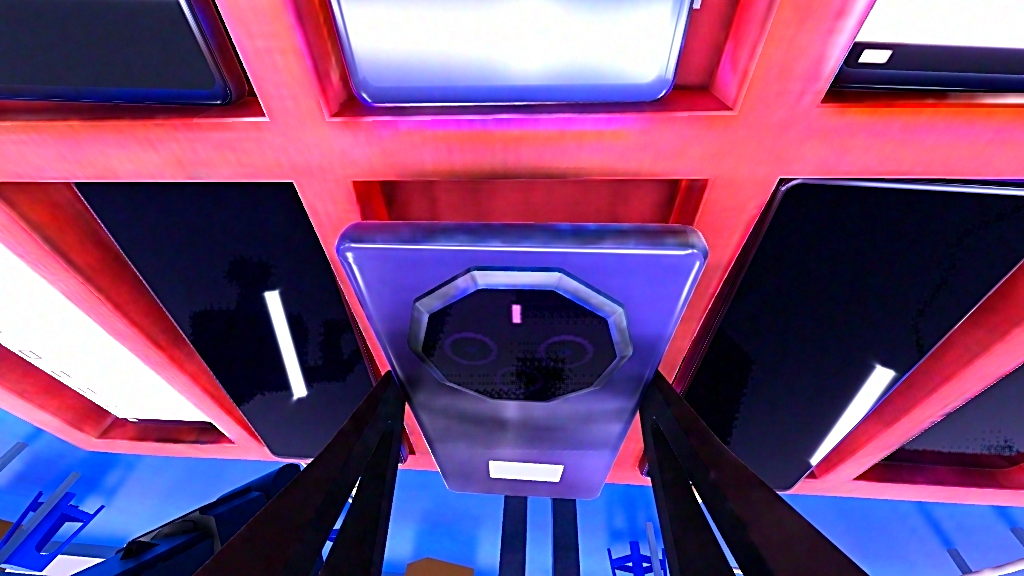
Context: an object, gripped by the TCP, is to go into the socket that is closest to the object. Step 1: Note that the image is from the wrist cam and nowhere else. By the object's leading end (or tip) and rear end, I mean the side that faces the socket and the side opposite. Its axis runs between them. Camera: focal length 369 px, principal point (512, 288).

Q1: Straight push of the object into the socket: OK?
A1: Not yet. Tilt the object's rear end 3.7 degrees to the near side, pivoting on its leading end. Move the object 2.3 mm to the far side. Then slide it straight in.
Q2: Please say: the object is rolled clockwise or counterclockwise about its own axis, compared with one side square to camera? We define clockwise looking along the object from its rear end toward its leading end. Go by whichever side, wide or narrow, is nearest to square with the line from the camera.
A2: counterclockwise
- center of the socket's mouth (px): (524, 373)
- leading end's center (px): (521, 405)
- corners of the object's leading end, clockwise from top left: (341, 216), (704, 220), (596, 483), (450, 475)
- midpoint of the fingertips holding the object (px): (520, 377)
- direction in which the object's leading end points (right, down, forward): [0.06, -0.71, 0.70]
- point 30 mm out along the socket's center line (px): (520, 445)
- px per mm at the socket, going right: 2.5
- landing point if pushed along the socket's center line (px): (523, 369)
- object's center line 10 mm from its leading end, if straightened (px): (519, 430)
